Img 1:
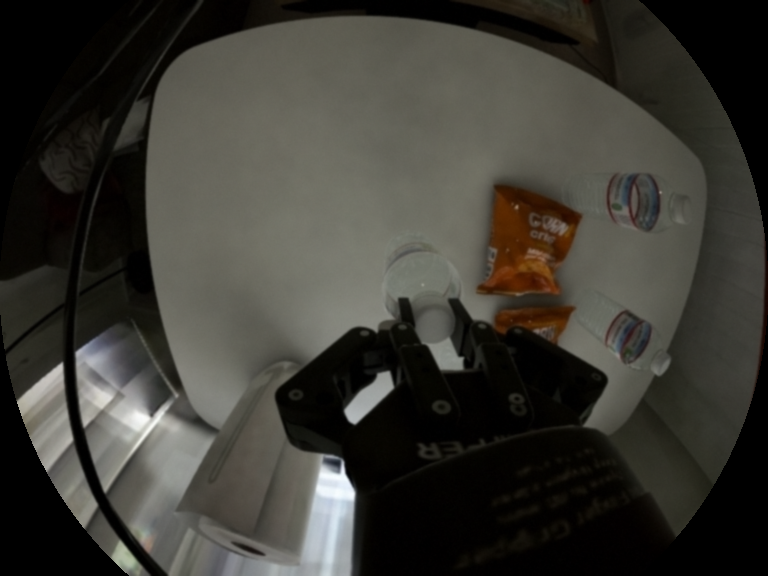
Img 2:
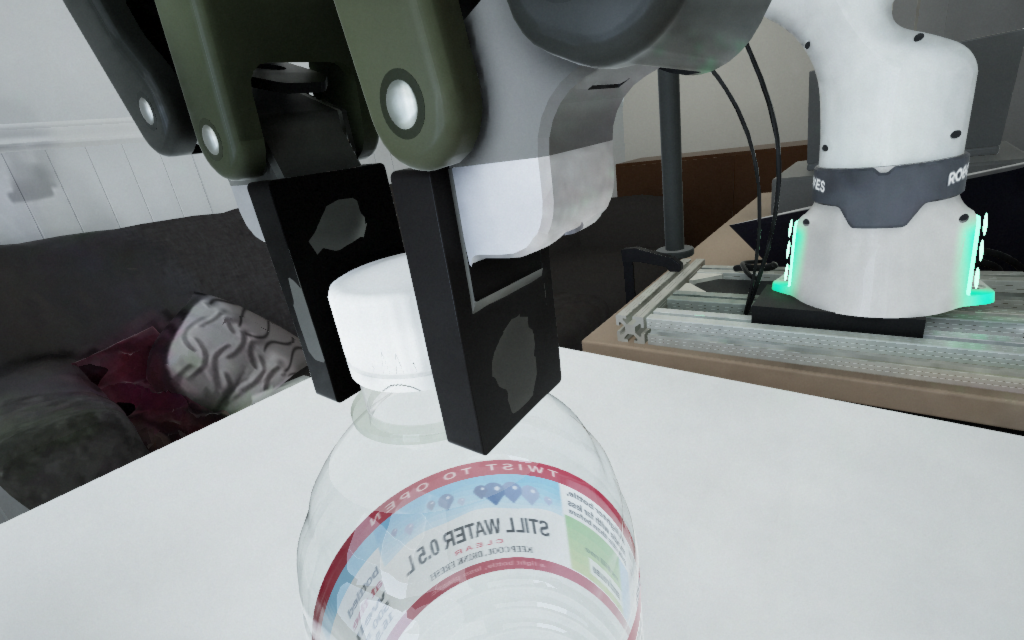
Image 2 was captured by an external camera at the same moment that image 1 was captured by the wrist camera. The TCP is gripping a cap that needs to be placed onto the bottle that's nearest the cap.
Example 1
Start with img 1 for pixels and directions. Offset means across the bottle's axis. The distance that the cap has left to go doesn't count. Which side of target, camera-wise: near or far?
Near.
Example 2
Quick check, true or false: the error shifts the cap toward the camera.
True
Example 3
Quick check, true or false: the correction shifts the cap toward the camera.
False
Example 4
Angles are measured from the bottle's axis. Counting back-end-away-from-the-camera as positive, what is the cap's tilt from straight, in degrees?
2 degrees
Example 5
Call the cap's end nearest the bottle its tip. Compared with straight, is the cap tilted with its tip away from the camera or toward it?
It's tilted with its tip toward the camera.
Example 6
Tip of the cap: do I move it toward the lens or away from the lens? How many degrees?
Away from the lens, 2°
